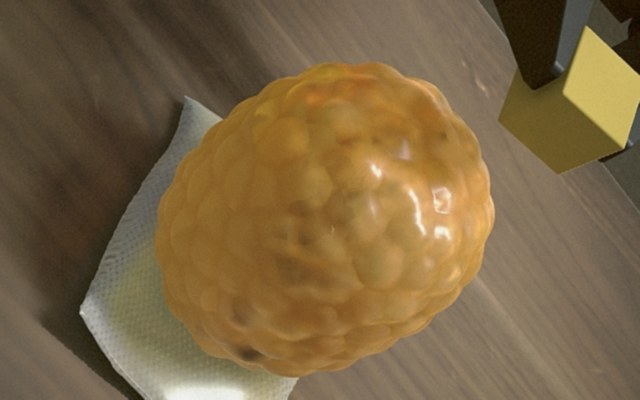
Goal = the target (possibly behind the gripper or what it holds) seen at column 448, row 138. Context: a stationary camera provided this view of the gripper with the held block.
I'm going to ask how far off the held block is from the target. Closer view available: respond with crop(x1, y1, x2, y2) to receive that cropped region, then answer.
crop(370, 10, 640, 280)
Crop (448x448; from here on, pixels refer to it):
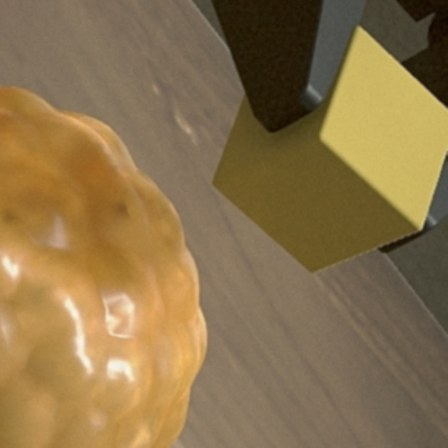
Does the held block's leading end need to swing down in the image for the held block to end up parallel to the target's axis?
yes
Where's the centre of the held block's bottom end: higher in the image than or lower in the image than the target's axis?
lower
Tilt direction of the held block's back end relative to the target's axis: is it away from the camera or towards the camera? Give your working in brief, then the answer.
Leading end at (280, 174)
20 mm back along its center line: (369, 135)
If it were straight, that would be at (373, 125)
The difference has a component of 7.9 px towards the camera
At about 3.36 px/mm, that's 7.9 / 3.36 = 2.4 mm
Its back end leans asin(2.4 / 20) = 7° that way, so its leading end points away from the camera
Final answer: towards
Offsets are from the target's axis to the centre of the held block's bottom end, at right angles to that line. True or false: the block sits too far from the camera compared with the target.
True
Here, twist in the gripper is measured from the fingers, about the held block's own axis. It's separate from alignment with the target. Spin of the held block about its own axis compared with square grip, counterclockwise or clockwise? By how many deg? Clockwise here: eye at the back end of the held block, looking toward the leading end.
6° counterclockwise
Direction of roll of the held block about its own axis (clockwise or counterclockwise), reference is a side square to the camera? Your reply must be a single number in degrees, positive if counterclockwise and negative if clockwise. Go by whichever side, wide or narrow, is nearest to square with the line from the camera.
35
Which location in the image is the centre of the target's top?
(130, 213)
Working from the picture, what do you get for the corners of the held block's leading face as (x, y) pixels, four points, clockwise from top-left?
(250, 74), (349, 165), (311, 276), (208, 184)
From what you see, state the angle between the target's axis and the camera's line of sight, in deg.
54
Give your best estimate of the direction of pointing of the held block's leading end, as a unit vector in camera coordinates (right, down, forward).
[-0.62, 0.27, 0.74]
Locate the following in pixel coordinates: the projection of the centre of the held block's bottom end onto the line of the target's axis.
(244, 150)
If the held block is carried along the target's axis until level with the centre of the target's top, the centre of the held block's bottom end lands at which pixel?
(165, 235)
